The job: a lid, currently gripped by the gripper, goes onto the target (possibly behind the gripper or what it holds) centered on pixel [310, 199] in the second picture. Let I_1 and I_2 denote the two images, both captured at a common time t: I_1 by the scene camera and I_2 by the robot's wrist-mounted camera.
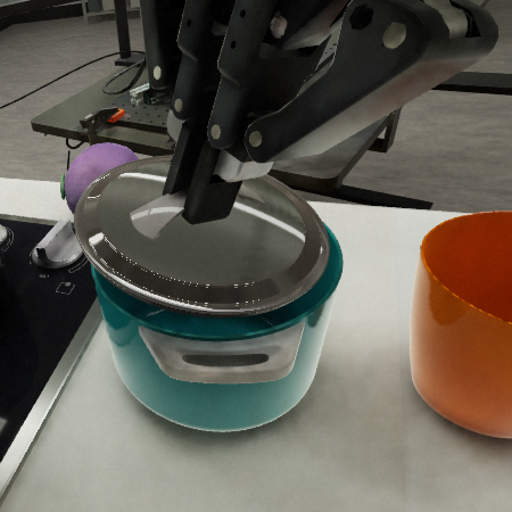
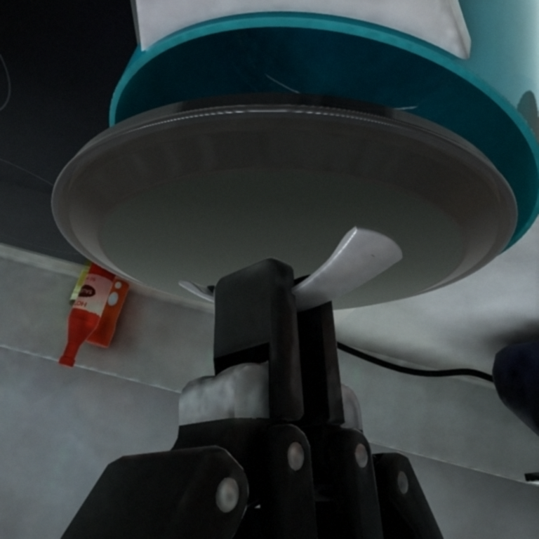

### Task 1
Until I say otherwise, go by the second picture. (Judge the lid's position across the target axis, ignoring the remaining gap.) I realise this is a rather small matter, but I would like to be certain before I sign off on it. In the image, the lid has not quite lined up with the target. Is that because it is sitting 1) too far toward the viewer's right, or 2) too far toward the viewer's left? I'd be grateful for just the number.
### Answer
2
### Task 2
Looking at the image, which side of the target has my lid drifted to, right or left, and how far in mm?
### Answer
Left, 5.6 mm
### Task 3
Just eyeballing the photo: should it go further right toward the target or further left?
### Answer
It should go further right.
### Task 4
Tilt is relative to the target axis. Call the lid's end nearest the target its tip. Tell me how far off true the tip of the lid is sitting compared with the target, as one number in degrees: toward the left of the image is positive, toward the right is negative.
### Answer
11°
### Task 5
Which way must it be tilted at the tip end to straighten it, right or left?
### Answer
right
